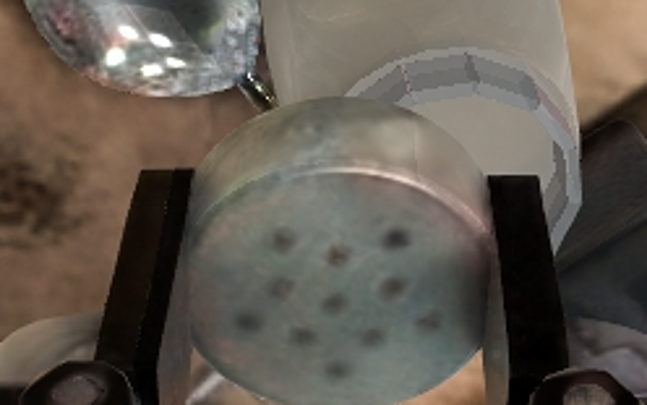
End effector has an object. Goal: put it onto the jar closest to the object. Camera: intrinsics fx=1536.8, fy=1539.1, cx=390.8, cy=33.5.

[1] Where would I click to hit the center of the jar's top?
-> (457, 196)

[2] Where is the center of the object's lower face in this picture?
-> (338, 221)

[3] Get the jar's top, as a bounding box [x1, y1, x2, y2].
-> [329, 83, 582, 301]

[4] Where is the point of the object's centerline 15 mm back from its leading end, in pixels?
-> (337, 294)

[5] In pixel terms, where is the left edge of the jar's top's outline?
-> (331, 226)

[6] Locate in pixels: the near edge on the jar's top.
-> (433, 86)

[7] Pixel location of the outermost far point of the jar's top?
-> (478, 298)

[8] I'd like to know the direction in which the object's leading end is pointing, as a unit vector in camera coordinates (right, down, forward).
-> [-0.02, -0.50, 0.87]

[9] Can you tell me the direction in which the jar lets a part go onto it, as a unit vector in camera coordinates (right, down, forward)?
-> [-0.12, -0.44, 0.89]

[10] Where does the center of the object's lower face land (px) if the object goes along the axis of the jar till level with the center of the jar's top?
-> (334, 199)

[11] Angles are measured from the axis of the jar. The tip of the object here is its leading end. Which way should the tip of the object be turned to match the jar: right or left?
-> Left

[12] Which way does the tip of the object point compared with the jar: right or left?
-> Right

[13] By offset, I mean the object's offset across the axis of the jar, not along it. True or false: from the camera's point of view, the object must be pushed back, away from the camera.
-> True

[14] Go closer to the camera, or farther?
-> Farther.

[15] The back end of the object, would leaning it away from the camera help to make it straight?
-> No

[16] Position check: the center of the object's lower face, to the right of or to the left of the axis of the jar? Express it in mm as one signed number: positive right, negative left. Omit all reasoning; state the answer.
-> -16.3

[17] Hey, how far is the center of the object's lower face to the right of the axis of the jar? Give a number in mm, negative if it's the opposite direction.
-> -16.3
